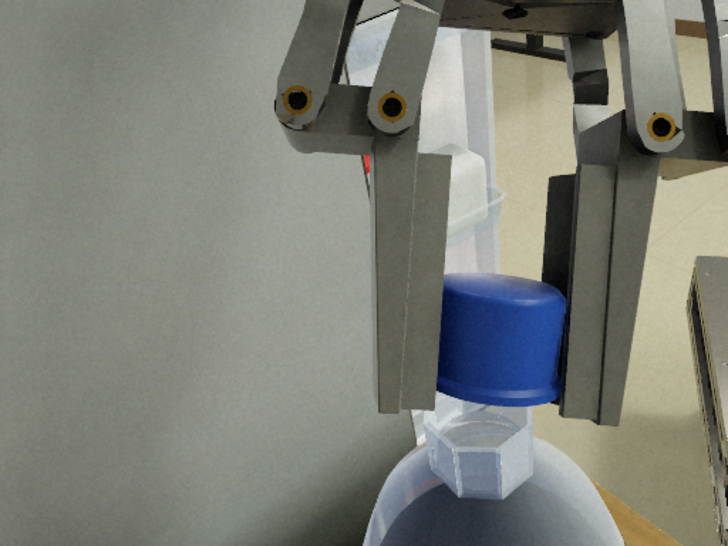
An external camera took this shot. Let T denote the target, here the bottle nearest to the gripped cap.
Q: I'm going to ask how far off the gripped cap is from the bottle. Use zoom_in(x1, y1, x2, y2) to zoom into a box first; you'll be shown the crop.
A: zoom_in(390, 270, 630, 510)
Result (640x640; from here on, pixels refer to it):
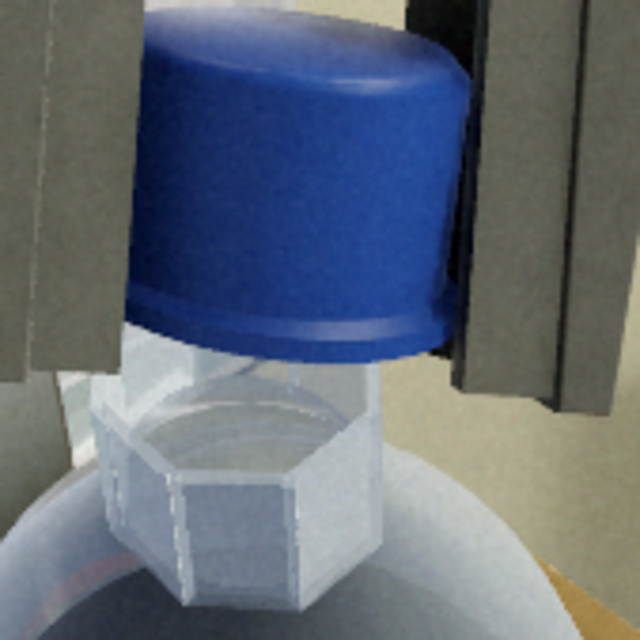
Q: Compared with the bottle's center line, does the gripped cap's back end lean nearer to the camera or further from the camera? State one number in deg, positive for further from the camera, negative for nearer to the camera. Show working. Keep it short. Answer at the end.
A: If it were straight, the gripped cap would be seen about 42° from end-on
It's seen about 71° from end-on
Its back end leans 71 - 42 = 29° further from the camera, so its leading end points nearer to the camera
Answer: +29
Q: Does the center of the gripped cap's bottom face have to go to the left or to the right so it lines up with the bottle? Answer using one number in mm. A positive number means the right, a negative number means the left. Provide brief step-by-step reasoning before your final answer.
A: Leading end at (259, 287), bottle at (233, 364)
Gap along the axis ≈ 9.1 mm
Pushed straight on, it lands at (264, 354)
Its miss has a component of 31.9 px to the right
Scale that way ≈ 10.99 px/mm
Offset = 31.9 / 10.99 = 2.9 mm
Answer: -2.9
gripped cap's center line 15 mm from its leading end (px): (277, 125)
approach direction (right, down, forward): [0.17, 0.78, 0.60]
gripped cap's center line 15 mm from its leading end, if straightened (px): (251, 166)
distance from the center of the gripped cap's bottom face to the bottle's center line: 3.1 mm
